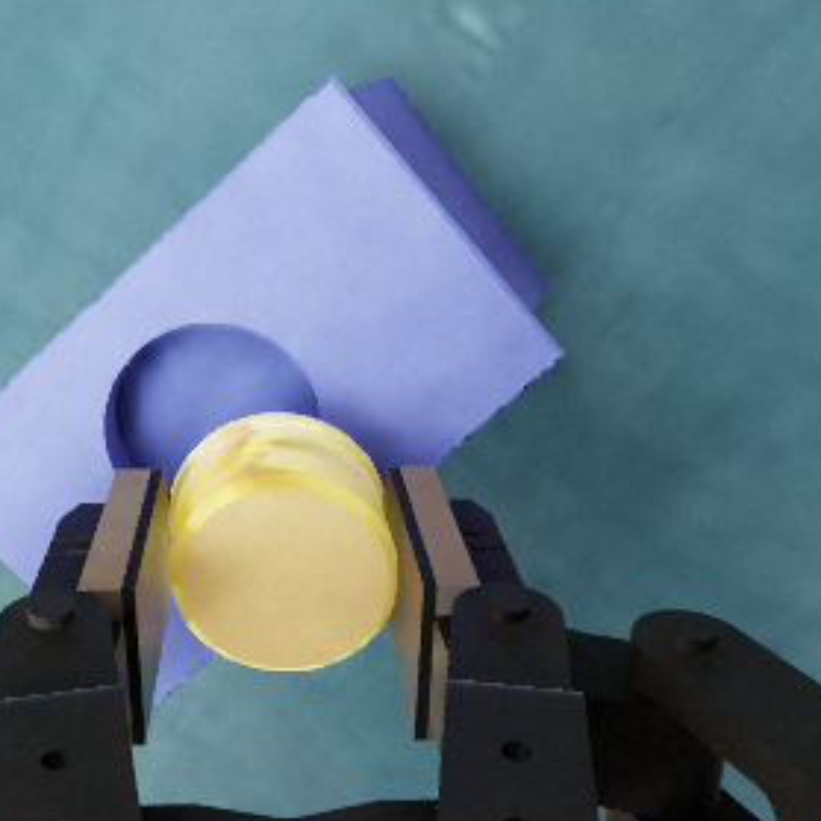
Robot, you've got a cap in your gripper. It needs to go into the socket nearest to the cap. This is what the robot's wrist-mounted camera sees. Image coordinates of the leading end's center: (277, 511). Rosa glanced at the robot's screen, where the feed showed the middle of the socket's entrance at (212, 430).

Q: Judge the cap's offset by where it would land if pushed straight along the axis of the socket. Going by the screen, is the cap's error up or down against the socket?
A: The error is down on the screen.

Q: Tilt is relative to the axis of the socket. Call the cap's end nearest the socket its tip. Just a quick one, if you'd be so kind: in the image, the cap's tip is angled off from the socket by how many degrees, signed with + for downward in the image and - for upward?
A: -9°

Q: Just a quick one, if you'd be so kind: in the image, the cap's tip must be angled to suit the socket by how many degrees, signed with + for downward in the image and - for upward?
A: +9°

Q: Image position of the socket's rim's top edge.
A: (210, 320)

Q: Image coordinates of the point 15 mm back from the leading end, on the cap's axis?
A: (280, 555)

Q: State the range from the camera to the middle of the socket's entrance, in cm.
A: 17.2 cm

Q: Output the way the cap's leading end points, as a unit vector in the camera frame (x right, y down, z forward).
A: [-0.04, -0.40, 0.92]

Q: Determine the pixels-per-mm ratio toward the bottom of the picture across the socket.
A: 6.1

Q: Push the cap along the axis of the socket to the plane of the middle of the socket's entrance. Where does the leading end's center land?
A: (277, 496)
